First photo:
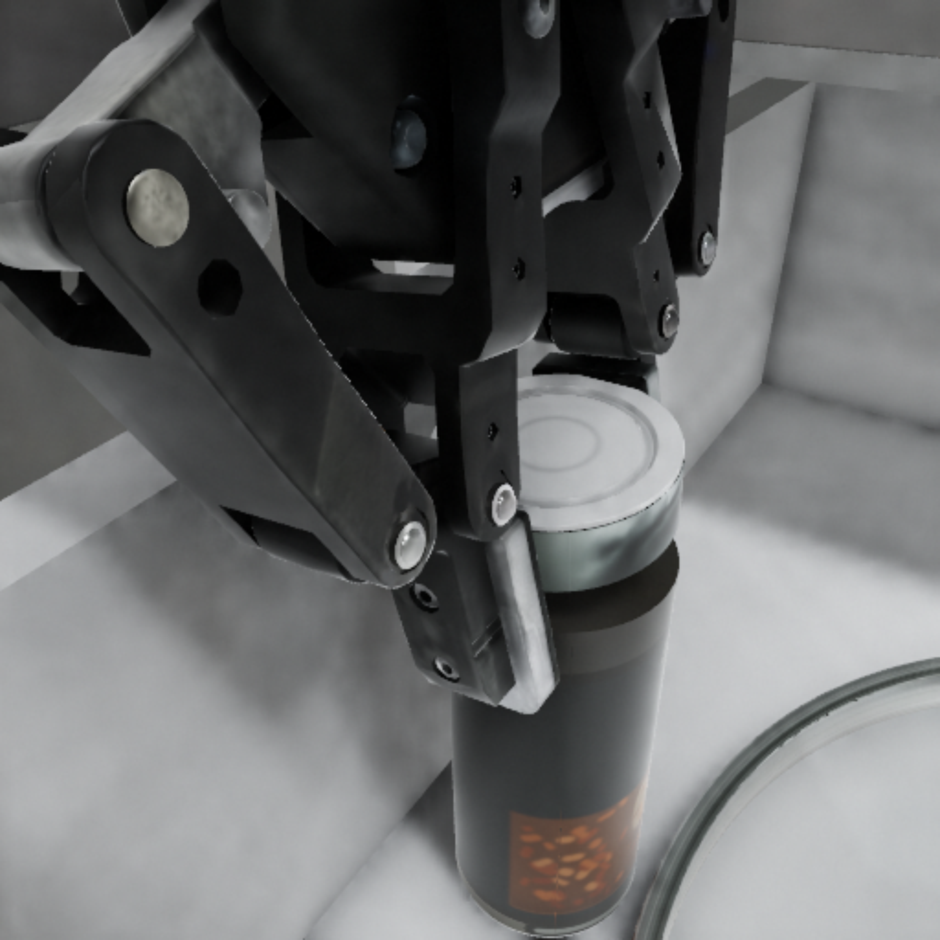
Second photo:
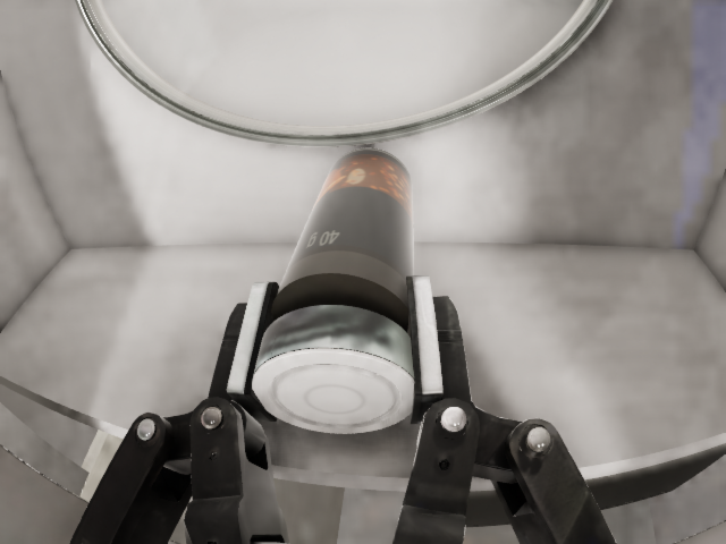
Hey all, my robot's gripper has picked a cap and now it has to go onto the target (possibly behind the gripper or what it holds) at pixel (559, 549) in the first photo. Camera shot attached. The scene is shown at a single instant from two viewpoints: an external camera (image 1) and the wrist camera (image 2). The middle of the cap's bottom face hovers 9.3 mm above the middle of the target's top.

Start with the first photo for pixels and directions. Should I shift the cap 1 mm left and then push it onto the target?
Not yet. That move goes the wrong way. Swing the cap's back end 3 degrees right and 4 degrees to the far side, pivoting on its leading end. Move the cap 1 mm right. Then push it straight on.
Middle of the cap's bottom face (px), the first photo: (556, 504)
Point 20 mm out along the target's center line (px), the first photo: (564, 452)
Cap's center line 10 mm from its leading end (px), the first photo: (554, 456)
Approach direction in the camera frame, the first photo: [0.02, 0.83, 0.56]
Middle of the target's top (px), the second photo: (341, 329)
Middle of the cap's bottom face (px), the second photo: (337, 358)
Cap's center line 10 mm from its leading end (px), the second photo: (335, 390)
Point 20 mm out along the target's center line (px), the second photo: (329, 390)
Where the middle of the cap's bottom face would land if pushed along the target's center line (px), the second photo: (342, 331)
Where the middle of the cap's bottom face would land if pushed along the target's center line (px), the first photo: (554, 548)
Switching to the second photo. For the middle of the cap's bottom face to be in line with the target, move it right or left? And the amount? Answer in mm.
0 mm
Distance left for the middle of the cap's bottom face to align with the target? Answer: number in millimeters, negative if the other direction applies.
0
